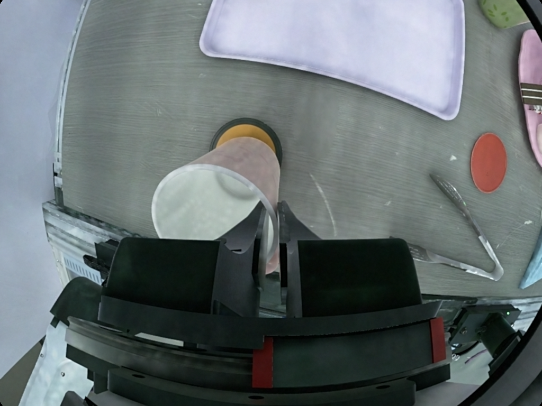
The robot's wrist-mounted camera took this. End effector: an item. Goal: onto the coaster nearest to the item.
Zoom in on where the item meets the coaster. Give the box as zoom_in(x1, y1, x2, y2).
zoom_in(160, 100, 330, 270)
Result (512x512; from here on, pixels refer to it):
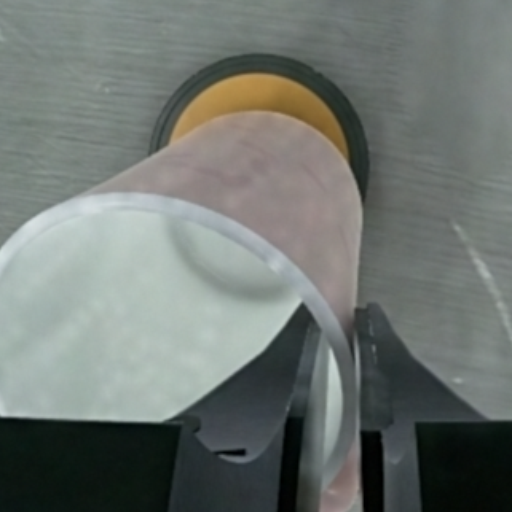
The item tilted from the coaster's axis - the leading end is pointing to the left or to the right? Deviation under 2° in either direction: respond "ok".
ok
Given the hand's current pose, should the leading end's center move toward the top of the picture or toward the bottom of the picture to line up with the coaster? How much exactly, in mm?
up, 12 mm
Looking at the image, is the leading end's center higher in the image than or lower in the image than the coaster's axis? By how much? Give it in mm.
lower, 12 mm
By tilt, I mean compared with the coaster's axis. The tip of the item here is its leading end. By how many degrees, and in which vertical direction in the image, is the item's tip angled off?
12.9° up
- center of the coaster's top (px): (254, 167)
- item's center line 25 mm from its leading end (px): (244, 233)
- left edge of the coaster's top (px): (146, 169)
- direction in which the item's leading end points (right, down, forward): [0.11, -0.47, 0.87]
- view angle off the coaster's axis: 13.5°
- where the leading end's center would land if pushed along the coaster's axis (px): (271, 200)
